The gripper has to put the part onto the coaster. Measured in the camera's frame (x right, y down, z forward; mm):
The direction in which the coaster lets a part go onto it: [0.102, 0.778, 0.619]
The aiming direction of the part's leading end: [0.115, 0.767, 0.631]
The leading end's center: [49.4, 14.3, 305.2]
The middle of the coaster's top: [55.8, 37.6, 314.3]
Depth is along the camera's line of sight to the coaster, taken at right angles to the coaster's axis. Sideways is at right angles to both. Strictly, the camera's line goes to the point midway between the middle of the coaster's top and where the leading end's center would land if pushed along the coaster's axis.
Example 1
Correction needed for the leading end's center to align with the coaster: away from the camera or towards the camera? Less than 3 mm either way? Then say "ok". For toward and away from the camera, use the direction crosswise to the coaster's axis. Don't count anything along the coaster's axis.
towards
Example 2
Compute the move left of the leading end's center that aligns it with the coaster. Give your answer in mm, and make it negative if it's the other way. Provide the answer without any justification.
-4.9
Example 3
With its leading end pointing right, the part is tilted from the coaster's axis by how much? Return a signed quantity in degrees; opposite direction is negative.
1
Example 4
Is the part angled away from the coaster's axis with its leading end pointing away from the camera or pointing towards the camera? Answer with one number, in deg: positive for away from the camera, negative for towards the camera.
1
